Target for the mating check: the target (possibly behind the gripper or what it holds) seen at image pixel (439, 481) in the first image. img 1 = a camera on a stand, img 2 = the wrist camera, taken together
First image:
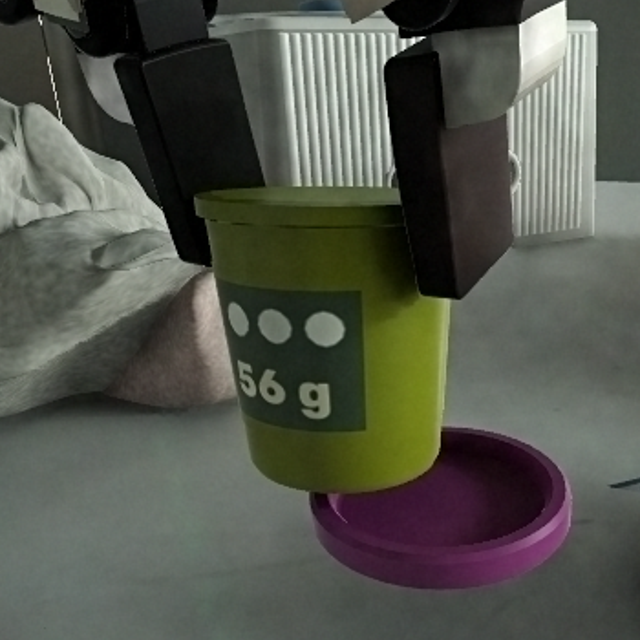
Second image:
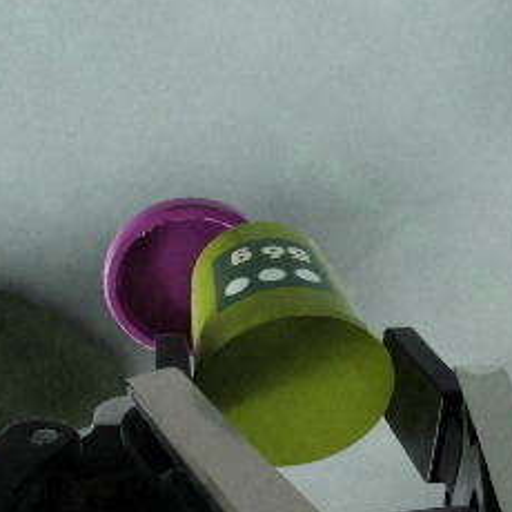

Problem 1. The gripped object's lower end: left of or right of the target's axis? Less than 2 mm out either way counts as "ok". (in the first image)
left
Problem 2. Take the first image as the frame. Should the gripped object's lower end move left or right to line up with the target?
right
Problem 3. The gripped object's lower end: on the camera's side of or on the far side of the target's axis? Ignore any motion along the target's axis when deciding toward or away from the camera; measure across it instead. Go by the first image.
far side
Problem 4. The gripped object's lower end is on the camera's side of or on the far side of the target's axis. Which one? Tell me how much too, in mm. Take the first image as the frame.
6.3 mm to the far side
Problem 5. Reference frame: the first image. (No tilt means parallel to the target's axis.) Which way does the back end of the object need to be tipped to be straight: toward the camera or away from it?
The back end needs to be tipped toward the camera.
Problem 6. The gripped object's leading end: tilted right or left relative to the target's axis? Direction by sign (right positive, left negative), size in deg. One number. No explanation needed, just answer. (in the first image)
-2
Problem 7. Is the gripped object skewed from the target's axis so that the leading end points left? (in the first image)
yes
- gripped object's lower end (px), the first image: [346, 453]
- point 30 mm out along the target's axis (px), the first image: [437, 333]
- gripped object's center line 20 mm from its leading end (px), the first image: [343, 355]
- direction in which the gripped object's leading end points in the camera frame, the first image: [-0.01, 0.94, 0.33]
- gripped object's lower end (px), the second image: [258, 276]
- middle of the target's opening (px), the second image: [191, 286]
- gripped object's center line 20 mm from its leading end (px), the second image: [268, 320]
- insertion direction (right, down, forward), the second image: [-0.07, -0.47, 0.88]
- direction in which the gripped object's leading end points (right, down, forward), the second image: [-0.09, -0.54, 0.83]
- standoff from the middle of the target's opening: 3.7 mm
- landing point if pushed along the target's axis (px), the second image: [257, 270]
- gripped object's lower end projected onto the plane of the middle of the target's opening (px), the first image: [347, 469]
